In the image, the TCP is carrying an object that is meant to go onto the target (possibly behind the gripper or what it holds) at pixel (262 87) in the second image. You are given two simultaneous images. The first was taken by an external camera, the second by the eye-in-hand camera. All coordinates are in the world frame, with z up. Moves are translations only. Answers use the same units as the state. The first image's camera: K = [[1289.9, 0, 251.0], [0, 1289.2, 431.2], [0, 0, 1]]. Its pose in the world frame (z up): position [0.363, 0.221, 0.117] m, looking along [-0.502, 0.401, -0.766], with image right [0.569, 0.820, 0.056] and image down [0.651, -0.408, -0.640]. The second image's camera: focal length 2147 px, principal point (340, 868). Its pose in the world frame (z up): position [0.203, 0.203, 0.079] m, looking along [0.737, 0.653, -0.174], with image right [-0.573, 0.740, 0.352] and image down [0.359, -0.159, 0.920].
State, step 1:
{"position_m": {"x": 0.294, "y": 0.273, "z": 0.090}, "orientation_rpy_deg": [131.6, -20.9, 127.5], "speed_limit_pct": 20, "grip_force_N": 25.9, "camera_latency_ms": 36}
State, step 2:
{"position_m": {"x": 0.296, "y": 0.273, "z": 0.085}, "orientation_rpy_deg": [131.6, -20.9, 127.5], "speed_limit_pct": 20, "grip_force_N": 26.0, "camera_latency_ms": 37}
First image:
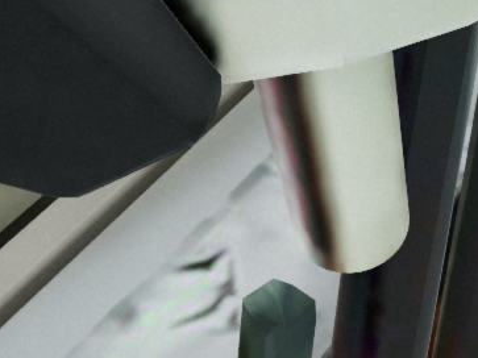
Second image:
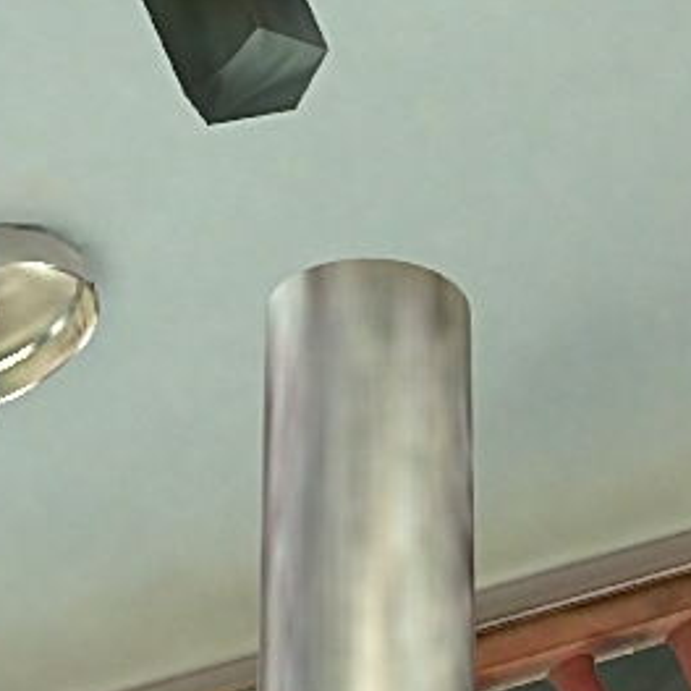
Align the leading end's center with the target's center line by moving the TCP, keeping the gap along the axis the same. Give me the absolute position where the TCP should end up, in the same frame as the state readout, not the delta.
{"x": 0.292, "y": 0.268, "z": 0.085}
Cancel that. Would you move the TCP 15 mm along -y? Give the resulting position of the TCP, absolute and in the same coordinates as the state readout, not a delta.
{"x": 0.296, "y": 0.258, "z": 0.085}
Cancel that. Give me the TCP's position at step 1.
{"x": 0.294, "y": 0.273, "z": 0.090}
